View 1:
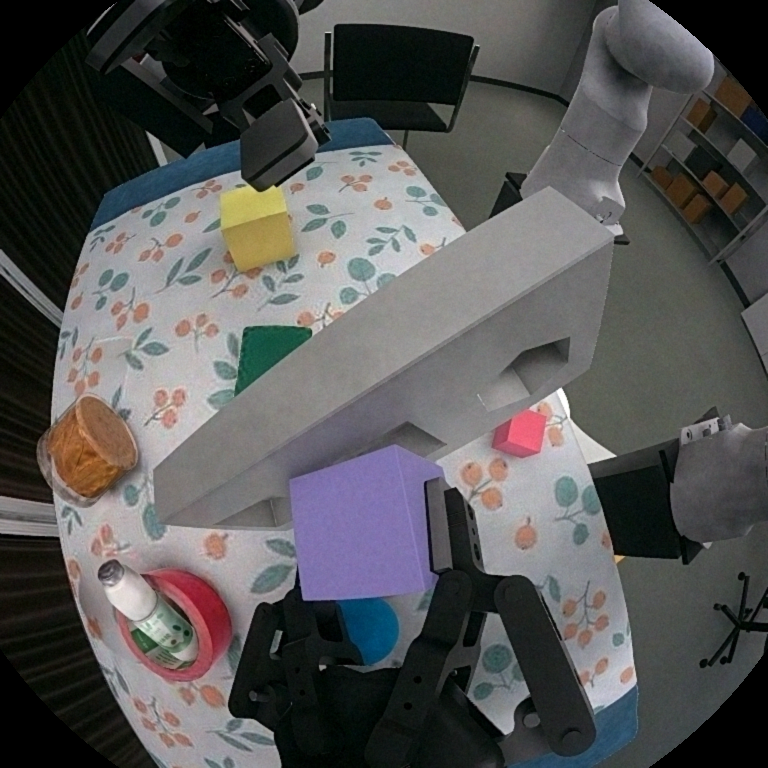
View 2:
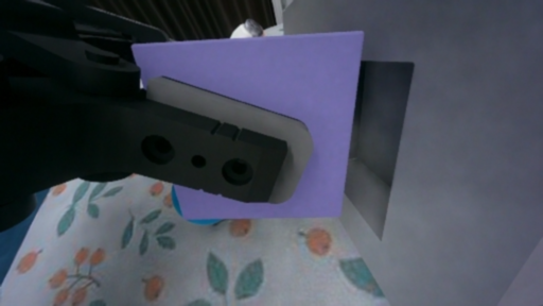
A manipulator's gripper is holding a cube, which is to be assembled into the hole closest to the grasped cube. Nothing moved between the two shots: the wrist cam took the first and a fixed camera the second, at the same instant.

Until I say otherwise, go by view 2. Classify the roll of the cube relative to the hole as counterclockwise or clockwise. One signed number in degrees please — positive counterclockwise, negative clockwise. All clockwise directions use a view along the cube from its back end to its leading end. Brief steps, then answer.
Across its leading end, its midline runs from (324, 175) to (334, 39)
Matched to the hole, that would run from (324, 174) to (334, 39)
So it's rolled about 0°
Final answer: 0

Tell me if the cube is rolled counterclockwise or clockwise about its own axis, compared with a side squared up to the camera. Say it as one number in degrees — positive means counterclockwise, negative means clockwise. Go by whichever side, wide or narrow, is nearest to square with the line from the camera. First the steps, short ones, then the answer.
Across its leading end, its midline runs from (324, 175) to (334, 39)
Square to the camera, that would run from (328, 182) to (329, 43)
So it's rolled about 16° clockwise
Final answer: -16

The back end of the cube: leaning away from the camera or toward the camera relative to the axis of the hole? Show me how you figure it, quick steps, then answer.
Leading end at (328, 116)
10 mm back along its center line: (301, 117)
If it were straight, that would be at (302, 120)
The difference has a component of 0.9 px away from the camera
At about 0.69 px/mm, that's 0.9 / 0.69 = 1.3 mm
Its back end leans asin(1.3 / 10) = 7° that way, so its leading end points toward the camera
Final answer: Away

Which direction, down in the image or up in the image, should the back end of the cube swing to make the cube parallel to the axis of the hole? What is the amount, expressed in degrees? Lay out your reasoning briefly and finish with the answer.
Leading end at (328, 116)
10 mm back along its center line: (301, 117)
If it were straight, that would be at (302, 120)
The difference has a component of 3.0 px up in the image
At about 2.75 px/mm, that's 3.0 / 2.75 = 1.1 mm
Its back end leans asin(1.1 / 10) = 6° that way, so its leading end points down in the image
Final answer: Down, 6 degrees

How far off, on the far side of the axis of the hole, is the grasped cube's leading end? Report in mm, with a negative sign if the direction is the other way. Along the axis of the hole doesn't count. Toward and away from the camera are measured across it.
1.7
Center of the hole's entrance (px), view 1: (382, 460)
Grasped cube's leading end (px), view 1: (370, 474)
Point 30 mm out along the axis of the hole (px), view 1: (405, 521)
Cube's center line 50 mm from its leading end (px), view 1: (391, 588)
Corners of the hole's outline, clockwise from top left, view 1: (304, 477), (407, 420), (447, 444), (365, 486)
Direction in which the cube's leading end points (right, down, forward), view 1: [-0.17, -0.84, 0.51]
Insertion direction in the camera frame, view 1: [-0.34, -0.79, 0.51]
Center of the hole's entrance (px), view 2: (347, 136)
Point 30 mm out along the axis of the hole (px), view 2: (266, 148)
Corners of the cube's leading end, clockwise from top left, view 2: (319, 43), (365, 30), (341, 218), (314, 149)
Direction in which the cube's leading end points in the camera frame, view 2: [1.00, -0.03, -0.05]
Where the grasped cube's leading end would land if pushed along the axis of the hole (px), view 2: (342, 114)
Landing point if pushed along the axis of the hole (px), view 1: (366, 463)

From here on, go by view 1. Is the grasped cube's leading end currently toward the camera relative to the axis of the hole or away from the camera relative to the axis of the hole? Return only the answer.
Toward

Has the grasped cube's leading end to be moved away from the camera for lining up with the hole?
Yes
